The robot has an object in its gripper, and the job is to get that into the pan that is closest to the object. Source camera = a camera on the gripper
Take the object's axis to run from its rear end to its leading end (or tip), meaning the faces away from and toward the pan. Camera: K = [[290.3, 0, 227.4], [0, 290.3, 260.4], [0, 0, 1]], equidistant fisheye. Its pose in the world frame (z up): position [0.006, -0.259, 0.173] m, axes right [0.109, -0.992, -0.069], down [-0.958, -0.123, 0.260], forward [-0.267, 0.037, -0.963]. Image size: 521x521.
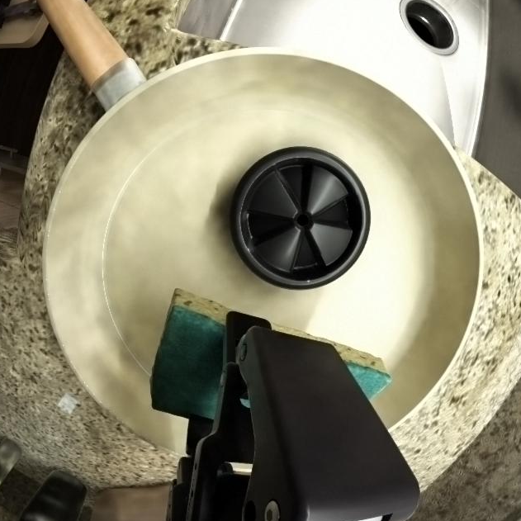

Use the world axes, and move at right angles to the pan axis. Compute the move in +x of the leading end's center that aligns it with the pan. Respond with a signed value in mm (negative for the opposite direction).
28.1
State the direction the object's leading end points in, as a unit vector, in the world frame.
[0.13, -0.05, -0.99]
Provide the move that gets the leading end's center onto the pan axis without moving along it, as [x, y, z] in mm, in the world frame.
[28.1, -2.6, 0.0]
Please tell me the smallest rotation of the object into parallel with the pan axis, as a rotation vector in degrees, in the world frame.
[3, 8, 0]
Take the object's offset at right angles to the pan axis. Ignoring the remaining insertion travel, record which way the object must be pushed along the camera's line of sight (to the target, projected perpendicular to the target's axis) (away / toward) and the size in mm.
Toward, 26.5 mm
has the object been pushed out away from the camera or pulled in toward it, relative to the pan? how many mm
pushed out away from the camera, 26.5 mm
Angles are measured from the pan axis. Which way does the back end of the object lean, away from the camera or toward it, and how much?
Away from the camera, 7 degrees.
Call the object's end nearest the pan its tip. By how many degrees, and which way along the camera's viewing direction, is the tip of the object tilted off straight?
7° toward the camera
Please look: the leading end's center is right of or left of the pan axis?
left
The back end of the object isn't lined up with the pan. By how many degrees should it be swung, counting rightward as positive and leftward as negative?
+5°
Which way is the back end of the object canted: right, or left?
It's canted left.
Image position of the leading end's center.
(261, 372)
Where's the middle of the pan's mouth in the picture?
(273, 320)
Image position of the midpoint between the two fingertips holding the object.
(225, 360)
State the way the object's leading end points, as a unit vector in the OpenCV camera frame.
[0.13, -0.38, 0.92]
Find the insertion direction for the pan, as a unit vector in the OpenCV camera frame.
[0.07, -0.26, 0.96]
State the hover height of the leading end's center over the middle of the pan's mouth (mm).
10.1 mm
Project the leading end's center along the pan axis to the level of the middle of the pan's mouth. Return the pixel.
(260, 362)
